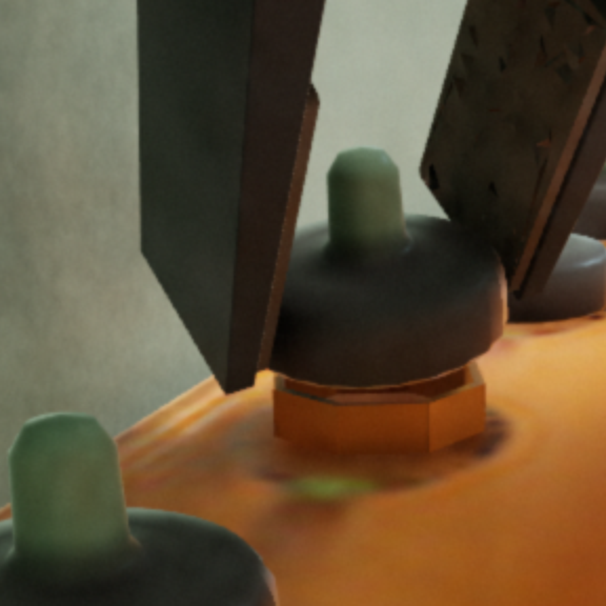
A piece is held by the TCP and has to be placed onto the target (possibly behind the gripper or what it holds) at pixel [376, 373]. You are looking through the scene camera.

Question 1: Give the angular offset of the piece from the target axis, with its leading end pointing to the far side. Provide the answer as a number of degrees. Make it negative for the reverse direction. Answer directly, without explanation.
11

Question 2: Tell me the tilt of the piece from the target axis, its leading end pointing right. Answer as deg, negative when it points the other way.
3

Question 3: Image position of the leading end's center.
(374, 330)

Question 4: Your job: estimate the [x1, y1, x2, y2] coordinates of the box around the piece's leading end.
[242, 276, 507, 393]

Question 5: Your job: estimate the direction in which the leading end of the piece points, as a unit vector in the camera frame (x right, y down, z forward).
[0.07, 0.83, 0.55]

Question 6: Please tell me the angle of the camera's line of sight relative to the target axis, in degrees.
74°

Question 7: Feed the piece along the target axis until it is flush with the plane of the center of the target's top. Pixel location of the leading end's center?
(374, 373)
